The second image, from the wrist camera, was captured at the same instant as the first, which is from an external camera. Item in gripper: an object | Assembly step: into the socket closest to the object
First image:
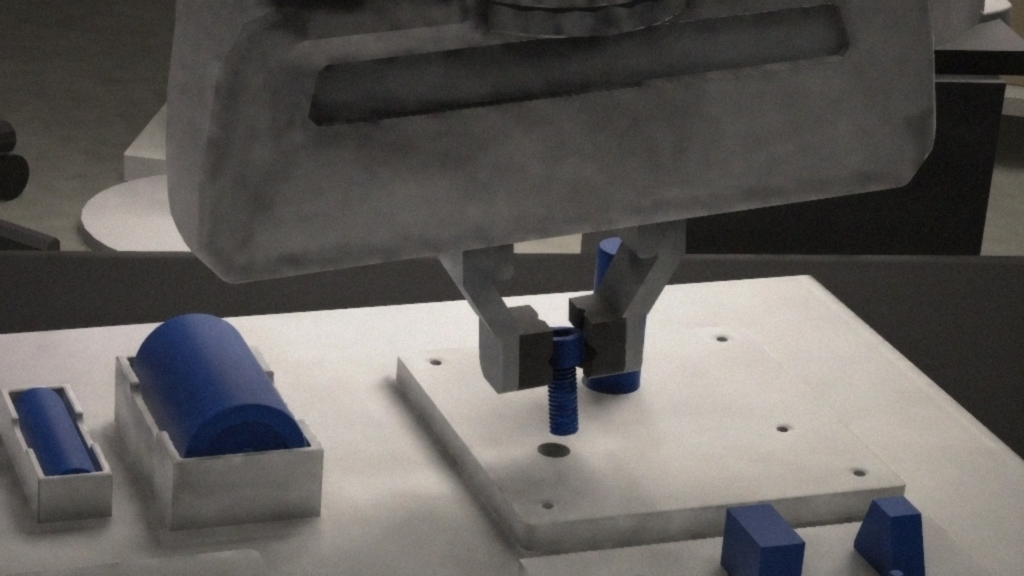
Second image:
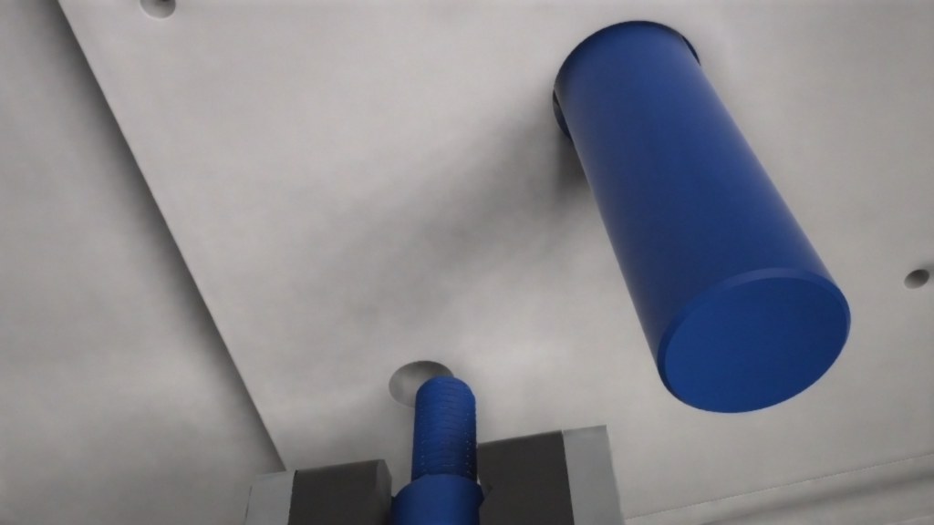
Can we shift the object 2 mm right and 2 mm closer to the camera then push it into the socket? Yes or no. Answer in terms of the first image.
No. That move goes the wrong way. Tilt the object's rear end 7 degrees right and 5 degrees closer to the camera, pivoting on its leading end. Shift the object 2 mm left and 2 mm closer to the camera. Then guide it straight in.
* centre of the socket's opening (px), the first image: (553, 449)
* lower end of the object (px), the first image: (564, 431)
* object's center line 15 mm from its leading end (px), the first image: (562, 378)
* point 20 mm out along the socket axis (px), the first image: (559, 382)
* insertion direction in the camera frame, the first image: [-0.07, 0.92, 0.38]
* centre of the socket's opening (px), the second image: (421, 385)
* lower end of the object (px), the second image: (445, 399)
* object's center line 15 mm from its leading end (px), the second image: (444, 481)
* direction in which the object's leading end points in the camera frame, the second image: [-0.01, -0.53, 0.85]
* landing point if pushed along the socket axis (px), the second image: (442, 374)
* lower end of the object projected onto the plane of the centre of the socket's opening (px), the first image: (562, 446)
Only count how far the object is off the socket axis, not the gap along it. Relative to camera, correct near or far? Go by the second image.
Far
